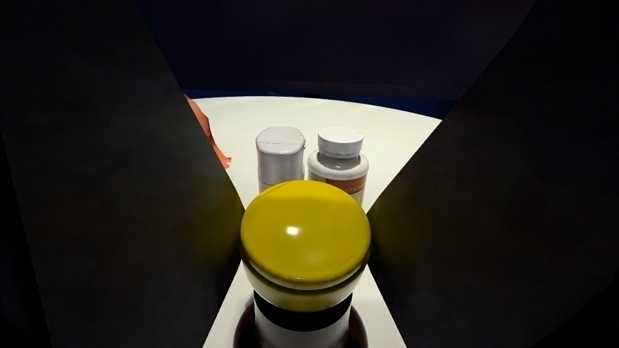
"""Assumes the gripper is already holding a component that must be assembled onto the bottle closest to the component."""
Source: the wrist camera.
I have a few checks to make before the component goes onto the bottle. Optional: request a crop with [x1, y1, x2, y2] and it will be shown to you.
[190, 118, 420, 348]
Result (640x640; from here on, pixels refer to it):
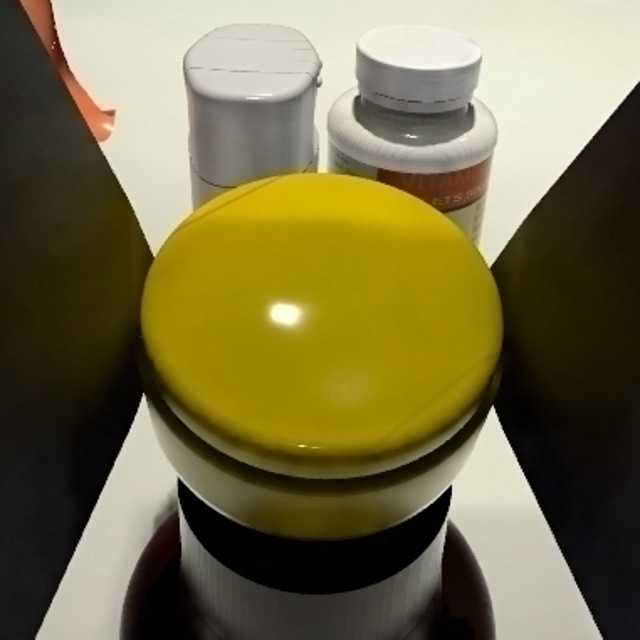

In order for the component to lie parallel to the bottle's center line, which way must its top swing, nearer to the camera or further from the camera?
Further

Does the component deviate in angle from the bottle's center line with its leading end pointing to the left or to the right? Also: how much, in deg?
1 deg left

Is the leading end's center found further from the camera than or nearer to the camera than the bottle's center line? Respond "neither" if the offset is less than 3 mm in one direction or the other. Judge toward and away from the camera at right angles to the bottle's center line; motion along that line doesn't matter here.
Further

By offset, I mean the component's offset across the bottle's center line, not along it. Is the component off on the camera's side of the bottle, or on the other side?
the other side

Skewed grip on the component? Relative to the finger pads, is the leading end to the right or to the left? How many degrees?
0 deg

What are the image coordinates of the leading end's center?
(317, 373)

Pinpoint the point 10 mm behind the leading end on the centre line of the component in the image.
(321, 321)

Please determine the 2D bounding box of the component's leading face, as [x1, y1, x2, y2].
[148, 249, 483, 541]

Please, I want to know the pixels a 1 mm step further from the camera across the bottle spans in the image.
6.7

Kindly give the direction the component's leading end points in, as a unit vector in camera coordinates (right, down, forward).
[-0.06, 0.75, 0.66]

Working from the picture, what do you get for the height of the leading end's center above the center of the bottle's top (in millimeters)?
9.7

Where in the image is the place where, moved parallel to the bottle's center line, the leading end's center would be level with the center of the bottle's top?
(314, 432)
